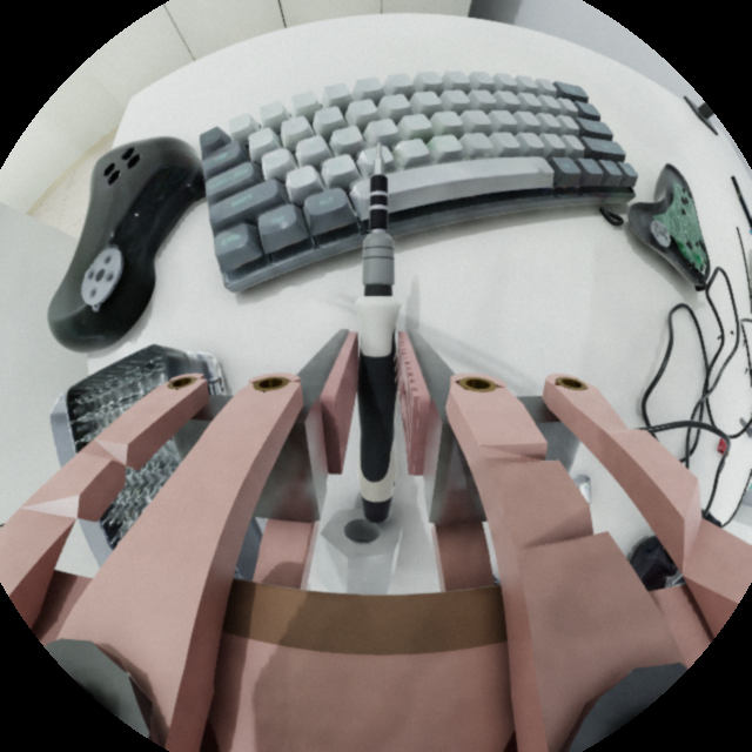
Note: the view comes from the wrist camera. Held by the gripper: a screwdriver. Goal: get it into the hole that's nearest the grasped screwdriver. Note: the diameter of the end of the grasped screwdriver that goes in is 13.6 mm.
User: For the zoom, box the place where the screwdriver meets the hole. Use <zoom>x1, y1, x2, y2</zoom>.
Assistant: <zoom>290, 420, 460, 590</zoom>
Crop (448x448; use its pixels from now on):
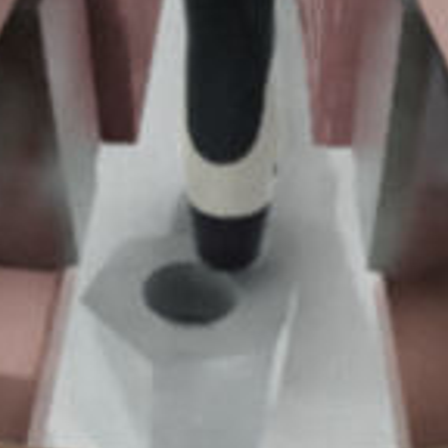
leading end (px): x=229, y=259
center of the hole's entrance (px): x=190, y=292
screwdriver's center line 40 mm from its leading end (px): x=230, y=55
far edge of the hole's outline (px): x=194, y=262
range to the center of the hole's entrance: 13.3 cm
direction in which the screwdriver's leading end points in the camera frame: [-0.01, 0.97, 0.23]
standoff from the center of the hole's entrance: 1.1 mm
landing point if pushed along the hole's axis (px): x=228, y=264
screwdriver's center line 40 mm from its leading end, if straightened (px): x=250, y=54
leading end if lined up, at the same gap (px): x=191, y=287
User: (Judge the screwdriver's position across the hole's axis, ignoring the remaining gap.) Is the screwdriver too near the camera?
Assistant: No
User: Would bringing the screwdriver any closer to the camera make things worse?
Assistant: No
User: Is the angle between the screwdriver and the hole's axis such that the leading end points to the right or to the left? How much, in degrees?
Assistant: right, 4°
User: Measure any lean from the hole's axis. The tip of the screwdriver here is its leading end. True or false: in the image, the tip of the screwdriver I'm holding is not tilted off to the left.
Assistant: True
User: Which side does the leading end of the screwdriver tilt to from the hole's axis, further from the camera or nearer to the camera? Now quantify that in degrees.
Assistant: further, 1°
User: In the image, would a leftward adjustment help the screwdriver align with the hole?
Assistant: Yes
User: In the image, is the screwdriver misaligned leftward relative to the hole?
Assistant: No
